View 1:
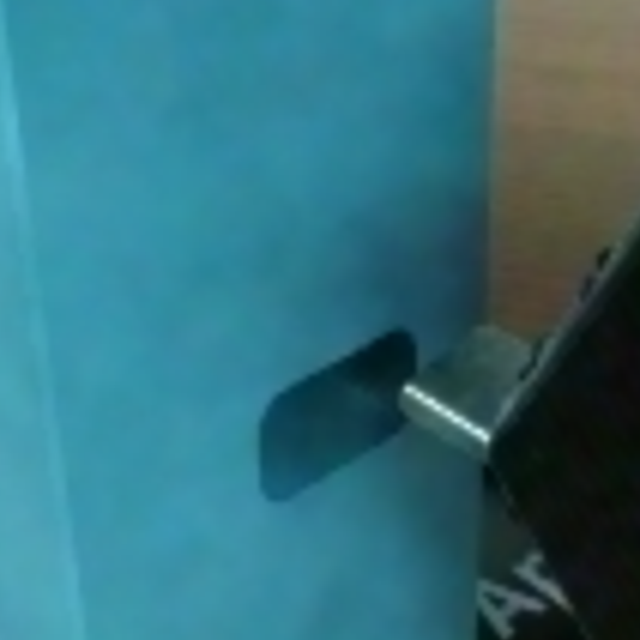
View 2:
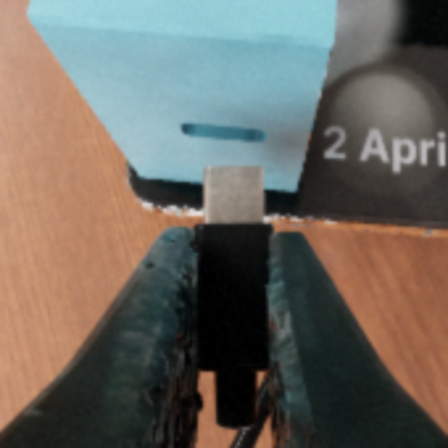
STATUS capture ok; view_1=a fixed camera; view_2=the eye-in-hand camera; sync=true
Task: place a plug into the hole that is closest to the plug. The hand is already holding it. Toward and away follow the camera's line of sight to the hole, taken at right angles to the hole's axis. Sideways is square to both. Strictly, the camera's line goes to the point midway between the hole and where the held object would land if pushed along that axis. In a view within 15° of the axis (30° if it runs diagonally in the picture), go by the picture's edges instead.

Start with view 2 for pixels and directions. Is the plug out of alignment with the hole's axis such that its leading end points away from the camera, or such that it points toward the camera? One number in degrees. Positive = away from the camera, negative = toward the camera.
-7
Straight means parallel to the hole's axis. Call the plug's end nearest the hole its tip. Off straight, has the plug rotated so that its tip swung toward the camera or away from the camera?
Toward the camera
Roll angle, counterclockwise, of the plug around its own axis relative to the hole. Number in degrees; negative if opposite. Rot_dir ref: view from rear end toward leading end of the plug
+1
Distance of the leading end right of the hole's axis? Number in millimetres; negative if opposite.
+2
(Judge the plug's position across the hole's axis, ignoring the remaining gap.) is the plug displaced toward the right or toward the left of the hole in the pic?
toward the right
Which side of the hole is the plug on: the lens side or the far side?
the lens side
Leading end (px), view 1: [444, 365]
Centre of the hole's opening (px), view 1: [340, 414]
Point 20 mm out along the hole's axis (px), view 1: [626, 593]
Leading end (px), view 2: [233, 166]
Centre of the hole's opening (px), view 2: [223, 132]
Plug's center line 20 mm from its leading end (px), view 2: [235, 324]
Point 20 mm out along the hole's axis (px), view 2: [207, 276]
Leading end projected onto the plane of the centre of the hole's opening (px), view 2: [237, 124]
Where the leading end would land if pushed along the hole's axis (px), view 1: [367, 323]
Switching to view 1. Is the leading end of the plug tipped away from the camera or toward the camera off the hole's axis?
Toward
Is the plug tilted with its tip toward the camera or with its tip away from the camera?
It's tilted 9° with its tip toward the camera.
